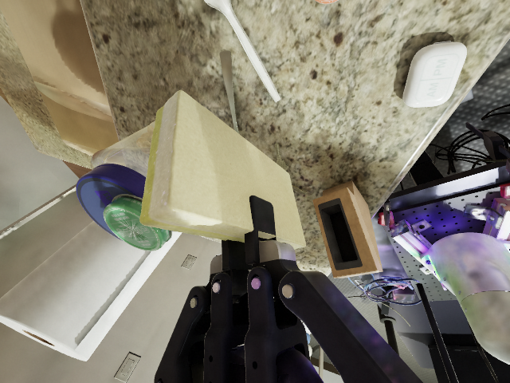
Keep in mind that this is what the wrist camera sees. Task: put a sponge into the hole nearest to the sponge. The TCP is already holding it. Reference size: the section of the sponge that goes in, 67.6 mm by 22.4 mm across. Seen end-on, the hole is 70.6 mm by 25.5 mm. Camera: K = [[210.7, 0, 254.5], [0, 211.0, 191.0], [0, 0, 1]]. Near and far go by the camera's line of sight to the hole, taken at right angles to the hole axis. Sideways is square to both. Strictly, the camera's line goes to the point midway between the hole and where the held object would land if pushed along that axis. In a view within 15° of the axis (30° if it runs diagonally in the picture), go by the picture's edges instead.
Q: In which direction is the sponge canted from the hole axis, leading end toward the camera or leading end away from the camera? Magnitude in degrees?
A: toward, 1°

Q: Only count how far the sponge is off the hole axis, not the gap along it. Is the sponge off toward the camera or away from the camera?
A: away from the camera

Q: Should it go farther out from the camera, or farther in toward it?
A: Farther in toward the camera, 6.8 mm.

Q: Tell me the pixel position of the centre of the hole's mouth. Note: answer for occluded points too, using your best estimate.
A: [337, 232]

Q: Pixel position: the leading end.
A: [286, 211]

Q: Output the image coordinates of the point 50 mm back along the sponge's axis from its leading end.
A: [250, 192]

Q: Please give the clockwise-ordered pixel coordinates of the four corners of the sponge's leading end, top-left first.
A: [269, 183], [289, 173], [307, 246], [282, 253]

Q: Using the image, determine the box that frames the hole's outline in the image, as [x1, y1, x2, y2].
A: [320, 203, 358, 263]

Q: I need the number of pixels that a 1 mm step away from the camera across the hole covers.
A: 0.8

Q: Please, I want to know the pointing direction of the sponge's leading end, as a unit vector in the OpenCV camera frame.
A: [0.60, 0.32, 0.73]

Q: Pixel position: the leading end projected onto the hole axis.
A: [294, 209]

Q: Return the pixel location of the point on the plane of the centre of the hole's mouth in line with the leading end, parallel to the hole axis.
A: [331, 232]
